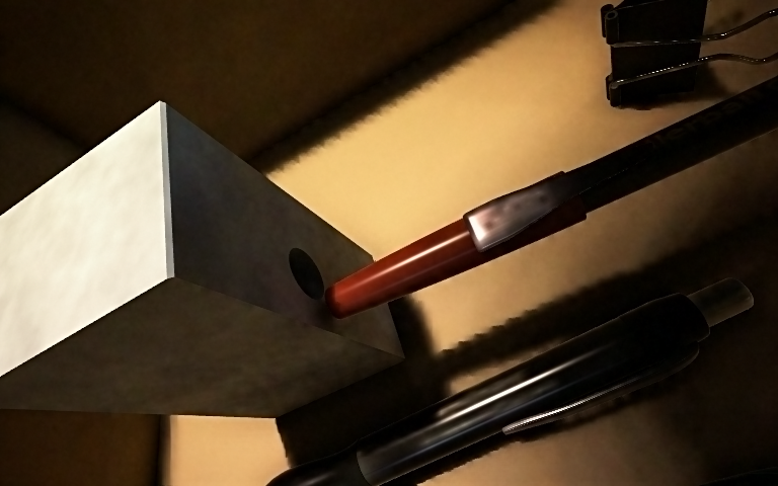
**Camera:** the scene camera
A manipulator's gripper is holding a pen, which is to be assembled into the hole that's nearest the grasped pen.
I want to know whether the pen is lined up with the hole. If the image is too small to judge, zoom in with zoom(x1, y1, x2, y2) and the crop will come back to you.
zoom(220, 150, 480, 410)
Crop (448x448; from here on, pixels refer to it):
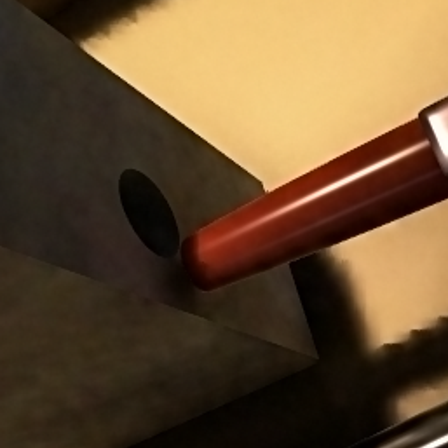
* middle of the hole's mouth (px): (150, 213)
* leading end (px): (193, 266)
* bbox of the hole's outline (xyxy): [118, 168, 179, 258]
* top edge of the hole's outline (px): (127, 168)
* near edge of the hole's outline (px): (128, 221)
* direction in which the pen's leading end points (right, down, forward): [-0.88, 0.42, 0.21]
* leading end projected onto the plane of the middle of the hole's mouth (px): (182, 272)
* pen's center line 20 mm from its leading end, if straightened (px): (327, 199)
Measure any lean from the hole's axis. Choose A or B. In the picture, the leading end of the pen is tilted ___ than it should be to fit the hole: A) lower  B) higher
B
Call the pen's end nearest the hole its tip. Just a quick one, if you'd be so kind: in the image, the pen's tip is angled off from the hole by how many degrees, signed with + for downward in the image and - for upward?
-2°
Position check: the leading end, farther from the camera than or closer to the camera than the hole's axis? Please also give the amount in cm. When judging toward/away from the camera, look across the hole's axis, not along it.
0.0 cm
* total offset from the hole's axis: 0.9 cm
